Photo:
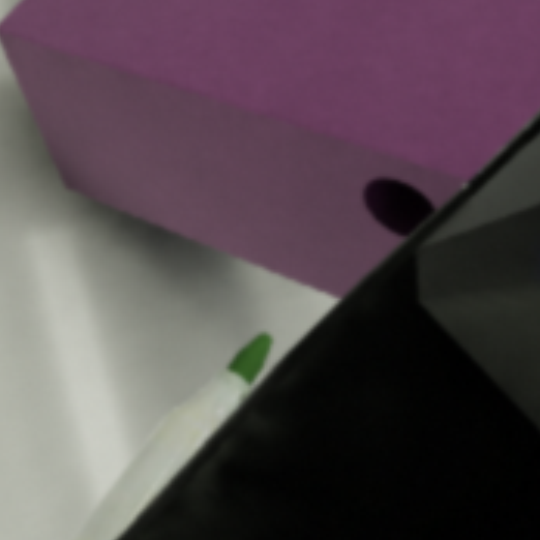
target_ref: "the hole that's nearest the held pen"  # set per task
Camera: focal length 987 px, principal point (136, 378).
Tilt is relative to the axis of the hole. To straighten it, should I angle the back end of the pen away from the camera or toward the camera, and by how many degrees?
Away from the camera, 4 degrees
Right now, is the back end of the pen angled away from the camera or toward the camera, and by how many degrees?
Toward the camera, 4 degrees
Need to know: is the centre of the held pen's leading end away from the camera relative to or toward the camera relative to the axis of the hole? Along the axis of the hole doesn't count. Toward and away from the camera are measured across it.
Toward
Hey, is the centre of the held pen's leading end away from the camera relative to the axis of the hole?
No
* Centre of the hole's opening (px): (400, 209)
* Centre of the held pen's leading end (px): (268, 335)
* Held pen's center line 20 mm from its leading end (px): (171, 471)
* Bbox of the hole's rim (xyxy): [363, 178, 438, 239]
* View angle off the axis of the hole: 56 degrees
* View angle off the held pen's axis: 61 degrees
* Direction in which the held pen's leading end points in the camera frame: [0.56, -0.73, 0.38]
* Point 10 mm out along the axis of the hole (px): (360, 266)
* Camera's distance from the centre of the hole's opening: 13.1 cm
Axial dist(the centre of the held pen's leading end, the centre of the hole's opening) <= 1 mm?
No
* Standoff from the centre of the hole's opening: 27.2 mm
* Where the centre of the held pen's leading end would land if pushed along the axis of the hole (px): (388, 170)
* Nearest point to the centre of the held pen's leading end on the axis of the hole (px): (285, 371)
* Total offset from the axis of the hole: 6.7 mm
